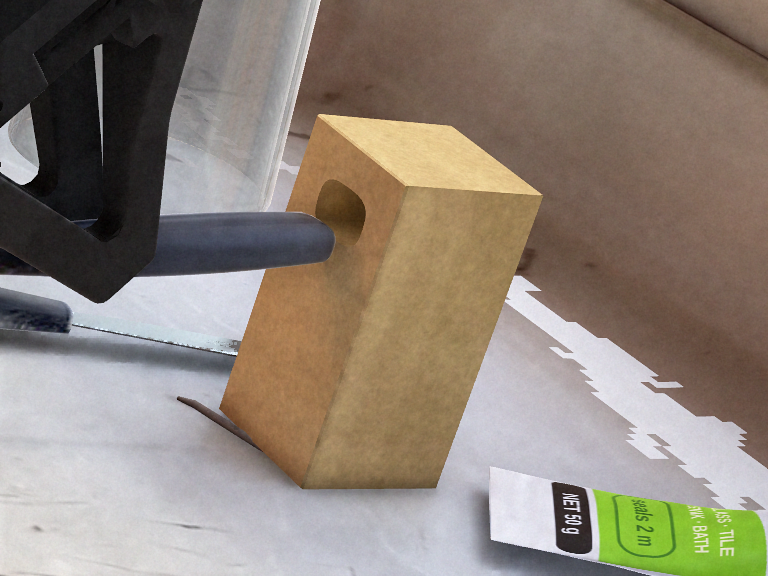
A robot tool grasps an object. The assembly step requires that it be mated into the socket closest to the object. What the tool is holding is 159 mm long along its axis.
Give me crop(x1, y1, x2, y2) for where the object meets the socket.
crop(30, 50, 390, 410)
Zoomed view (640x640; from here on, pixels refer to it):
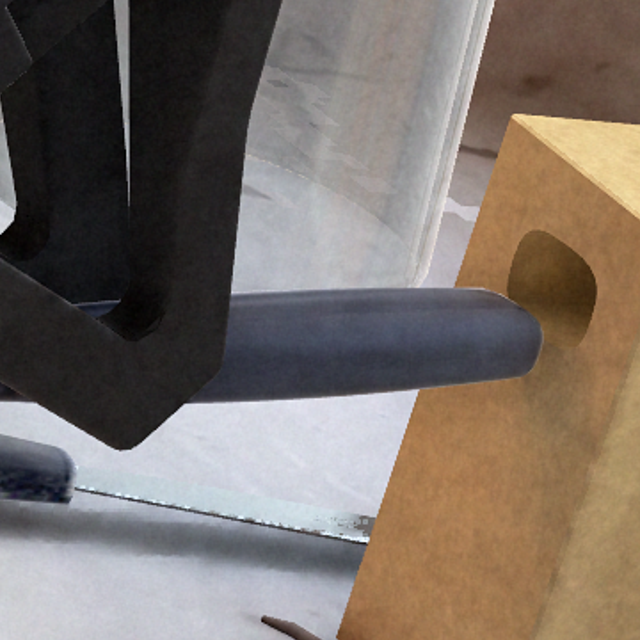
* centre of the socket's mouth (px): x=551, y=289
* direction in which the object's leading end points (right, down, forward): [0.68, -0.06, 0.73]
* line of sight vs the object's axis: 44 deg
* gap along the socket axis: 4 mm
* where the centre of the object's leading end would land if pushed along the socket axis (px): x=547, y=333
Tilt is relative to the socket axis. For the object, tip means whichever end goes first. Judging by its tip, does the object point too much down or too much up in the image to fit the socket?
up
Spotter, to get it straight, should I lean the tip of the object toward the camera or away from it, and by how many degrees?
Toward the camera, 9°
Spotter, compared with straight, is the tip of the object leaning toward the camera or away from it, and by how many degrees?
Away from the camera, 9°
